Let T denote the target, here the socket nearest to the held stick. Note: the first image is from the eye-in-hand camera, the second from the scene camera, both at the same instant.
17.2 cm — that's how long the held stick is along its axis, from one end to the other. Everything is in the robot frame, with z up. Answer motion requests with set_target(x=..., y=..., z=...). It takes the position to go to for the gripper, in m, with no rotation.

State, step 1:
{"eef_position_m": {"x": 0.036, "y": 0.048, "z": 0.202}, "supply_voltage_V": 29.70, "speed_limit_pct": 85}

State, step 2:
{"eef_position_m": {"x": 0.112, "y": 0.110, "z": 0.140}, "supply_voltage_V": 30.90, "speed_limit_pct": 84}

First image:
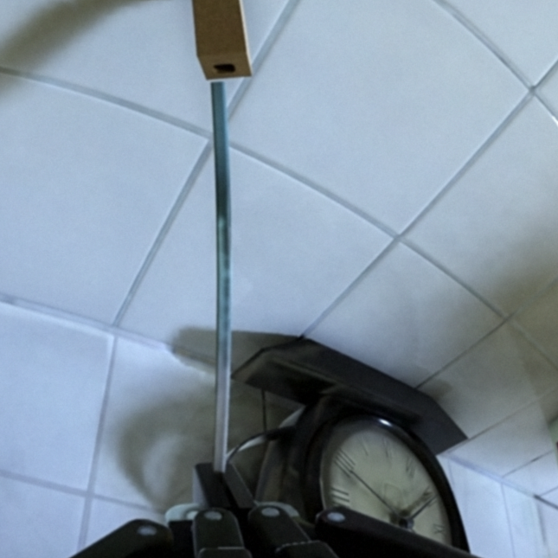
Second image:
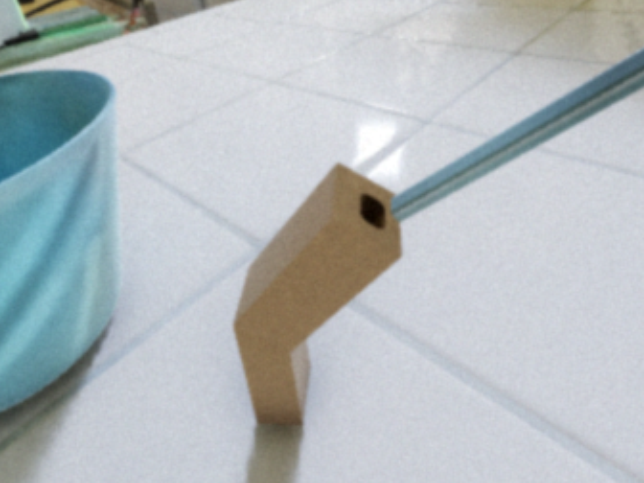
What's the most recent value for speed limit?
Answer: 84%
